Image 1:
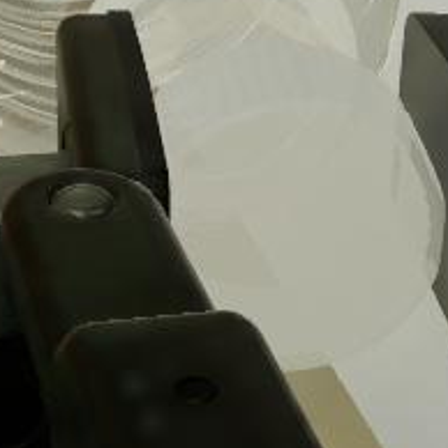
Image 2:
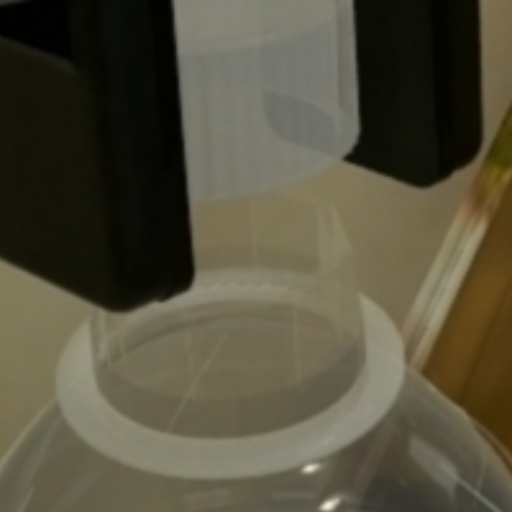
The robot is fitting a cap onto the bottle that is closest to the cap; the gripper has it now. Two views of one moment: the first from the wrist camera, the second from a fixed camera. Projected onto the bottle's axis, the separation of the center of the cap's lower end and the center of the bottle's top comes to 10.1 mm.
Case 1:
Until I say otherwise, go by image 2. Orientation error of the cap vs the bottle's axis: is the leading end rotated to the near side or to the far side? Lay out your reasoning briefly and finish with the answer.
If it were straight, the cap would be seen about 62° from end-on
It's seen about 69° from end-on
Its tail end leans 69 - 62 = 7° to the far side, so its leading end points to the near side
Answer: near side

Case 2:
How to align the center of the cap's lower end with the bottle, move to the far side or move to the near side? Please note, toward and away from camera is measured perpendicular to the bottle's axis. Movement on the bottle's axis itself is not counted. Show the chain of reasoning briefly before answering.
Image 2: leading end at [191, 137], bottle at [219, 243]
Image 1: leading end at [269, 175], bottle at [242, 117]
Let g be the gap along the axis, d the offset away from image 2's camera, and s the offset to the right in image 2
s ≈ -1.6 mm
In image 2 it looks 9.4 mm out along the axis: 0.85 g + 0.52 d = 9.4
In image 1 it looks -0.9 mm across the axis (right is positive): -0.95 d - 0.32 s = -0.9
Solving: g = 10.1 mm, d = 1.5 mm
Answer: near side

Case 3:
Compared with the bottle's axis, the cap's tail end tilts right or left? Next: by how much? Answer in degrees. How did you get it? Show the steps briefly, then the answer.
Leading end at [191, 137]
10 mm back along its center line: [185, 28]
If it were straight, that would be at [182, 33]
The difference has a component of 3.6 px right
At about 11.8 px/mm, that's 3.6 / 11.8 = 0.3 mm
Its tail end leans asin(0.3 / 10) = 2° that way, so its leading end points left
Answer: right, 2 degrees
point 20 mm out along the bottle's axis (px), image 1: [293, 196]
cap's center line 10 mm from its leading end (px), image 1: [285, 225]
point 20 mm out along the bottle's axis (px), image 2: [202, 40]
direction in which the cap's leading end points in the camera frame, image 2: [0.04, 0.93, 0.36]
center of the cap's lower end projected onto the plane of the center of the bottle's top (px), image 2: [200, 236]
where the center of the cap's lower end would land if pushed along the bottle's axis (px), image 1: [244, 137]
